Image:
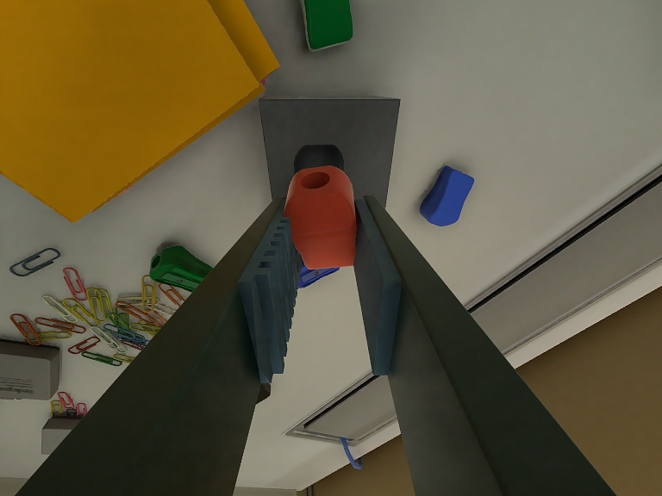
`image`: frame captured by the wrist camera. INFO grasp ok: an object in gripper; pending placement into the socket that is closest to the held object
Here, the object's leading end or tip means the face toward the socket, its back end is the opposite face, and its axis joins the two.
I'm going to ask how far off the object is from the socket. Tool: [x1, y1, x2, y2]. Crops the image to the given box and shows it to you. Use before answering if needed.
[180, 30, 440, 290]
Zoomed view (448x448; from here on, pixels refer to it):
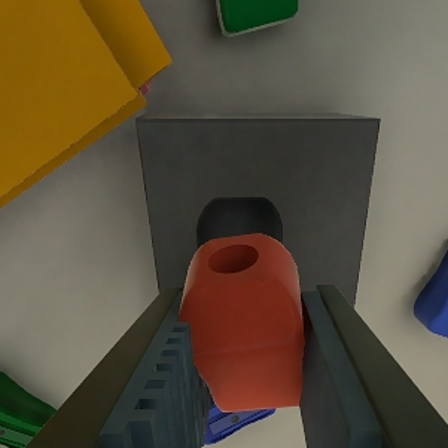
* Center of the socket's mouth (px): [241, 271]
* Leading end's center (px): [252, 316]
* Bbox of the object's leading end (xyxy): [189, 232, 306, 379]
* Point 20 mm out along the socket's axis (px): [251, 301]
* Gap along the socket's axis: 34.1 mm
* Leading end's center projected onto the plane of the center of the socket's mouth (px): [233, 260]
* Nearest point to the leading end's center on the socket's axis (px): [261, 330]
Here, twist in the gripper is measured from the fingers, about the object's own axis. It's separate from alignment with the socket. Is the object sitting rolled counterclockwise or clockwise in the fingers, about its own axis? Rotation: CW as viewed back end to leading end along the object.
Counterclockwise
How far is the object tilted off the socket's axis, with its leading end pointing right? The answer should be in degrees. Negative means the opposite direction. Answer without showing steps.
12.6
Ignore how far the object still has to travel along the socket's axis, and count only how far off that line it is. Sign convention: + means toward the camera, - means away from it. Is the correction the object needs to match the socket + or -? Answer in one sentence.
The correction is -.
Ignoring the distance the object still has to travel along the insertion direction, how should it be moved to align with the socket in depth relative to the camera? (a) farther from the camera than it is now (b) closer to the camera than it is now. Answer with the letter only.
a
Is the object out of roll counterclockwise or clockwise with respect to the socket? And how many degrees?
Counterclockwise, 9.8°
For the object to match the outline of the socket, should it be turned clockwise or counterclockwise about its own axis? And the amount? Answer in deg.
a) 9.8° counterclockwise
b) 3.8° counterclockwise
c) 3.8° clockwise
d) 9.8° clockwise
d
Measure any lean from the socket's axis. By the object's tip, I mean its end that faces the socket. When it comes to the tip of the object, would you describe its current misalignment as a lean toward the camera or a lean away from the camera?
Toward
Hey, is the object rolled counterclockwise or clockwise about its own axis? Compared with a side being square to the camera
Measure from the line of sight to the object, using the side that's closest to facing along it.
Counterclockwise
